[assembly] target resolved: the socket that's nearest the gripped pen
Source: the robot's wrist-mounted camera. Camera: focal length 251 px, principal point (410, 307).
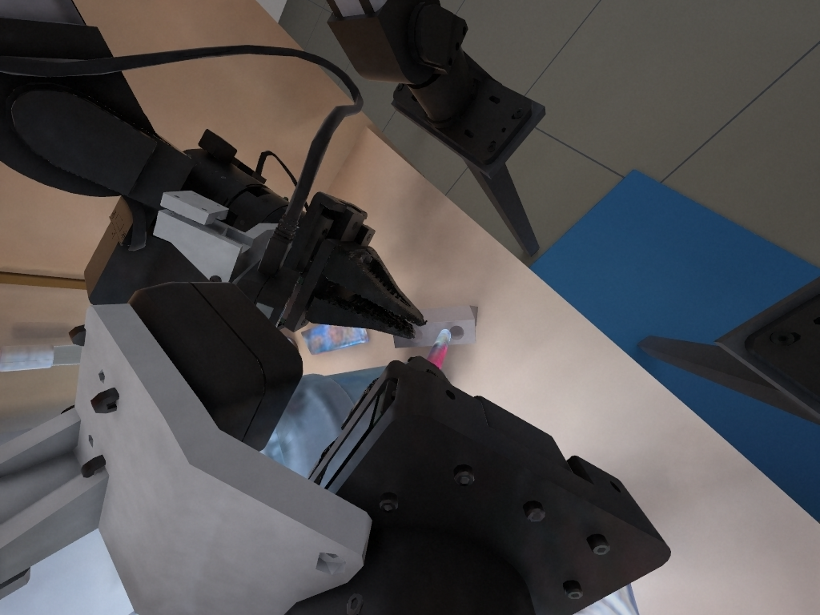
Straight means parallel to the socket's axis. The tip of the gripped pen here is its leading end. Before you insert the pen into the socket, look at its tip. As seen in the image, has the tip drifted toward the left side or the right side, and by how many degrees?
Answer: The right side, 8 degrees

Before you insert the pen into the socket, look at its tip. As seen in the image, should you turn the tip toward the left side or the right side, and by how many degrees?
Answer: The left side, 8 degrees

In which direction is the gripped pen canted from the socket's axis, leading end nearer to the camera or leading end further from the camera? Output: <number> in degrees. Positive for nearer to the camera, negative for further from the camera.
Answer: -7

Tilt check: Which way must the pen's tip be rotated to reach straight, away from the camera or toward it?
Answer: The tip must be rotated 7° toward the camera.

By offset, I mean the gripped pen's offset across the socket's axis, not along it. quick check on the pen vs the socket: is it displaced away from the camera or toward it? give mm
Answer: toward the camera, 5.0 mm

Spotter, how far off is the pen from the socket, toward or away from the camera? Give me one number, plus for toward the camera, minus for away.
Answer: +5.0 mm
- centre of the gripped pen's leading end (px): (446, 331)
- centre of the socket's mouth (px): (456, 332)
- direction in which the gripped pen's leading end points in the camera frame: [0.26, -0.21, 0.94]
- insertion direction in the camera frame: [0.10, -0.32, 0.94]
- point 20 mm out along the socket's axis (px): (458, 342)
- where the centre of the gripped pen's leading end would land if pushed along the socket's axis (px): (446, 329)
